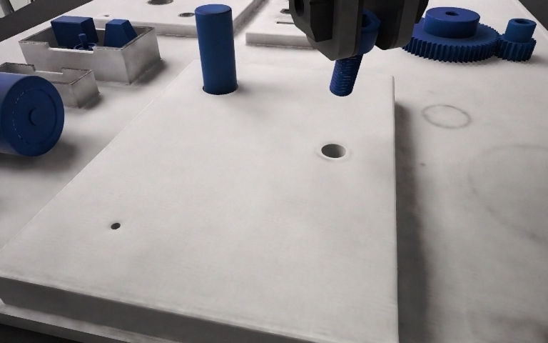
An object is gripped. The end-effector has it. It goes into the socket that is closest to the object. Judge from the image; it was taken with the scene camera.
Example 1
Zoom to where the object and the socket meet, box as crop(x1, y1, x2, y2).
crop(230, 0, 420, 190)
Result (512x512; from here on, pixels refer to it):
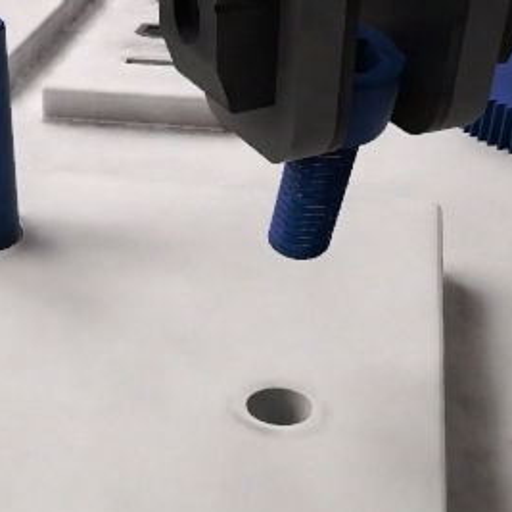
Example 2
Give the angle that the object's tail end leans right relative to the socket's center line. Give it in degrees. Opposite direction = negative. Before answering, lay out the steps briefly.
Leading end at [298, 240]
10 mm back along its center line: [314, 181]
If it were straight, that would be at [305, 167]
The difference has a component of 10.4 px right
At about 8.08 px/mm, that's 10.4 / 8.08 = 1.3 mm
Its tail end leans asin(1.3 / 10) = 7° that way, so its leading end points left
Final answer: 7
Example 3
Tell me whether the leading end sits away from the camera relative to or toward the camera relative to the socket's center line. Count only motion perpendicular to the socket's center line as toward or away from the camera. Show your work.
Leading end at [298, 240], socket at [280, 405]
Gap along the axis ≈ 20.2 mm
Pushed straight in, it lands at [285, 371]
Its miss has a component of 34.6 px away from the camera
Scale that way ≈ 3.89 px/mm
Offset = 34.6 / 3.89 = 8.9 mm
Final answer: away
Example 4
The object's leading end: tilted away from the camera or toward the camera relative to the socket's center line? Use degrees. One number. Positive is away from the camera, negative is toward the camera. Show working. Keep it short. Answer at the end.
If it were straight, the object would be seen about 65° from end-on
It's seen about 48° from end-on
Its tail end leans 65 - 48 = 17° toward the camera, so its leading end points away from the camera
Final answer: 17
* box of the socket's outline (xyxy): [247, 387, 313, 424]
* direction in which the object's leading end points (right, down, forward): [-0.07, 0.57, 0.82]
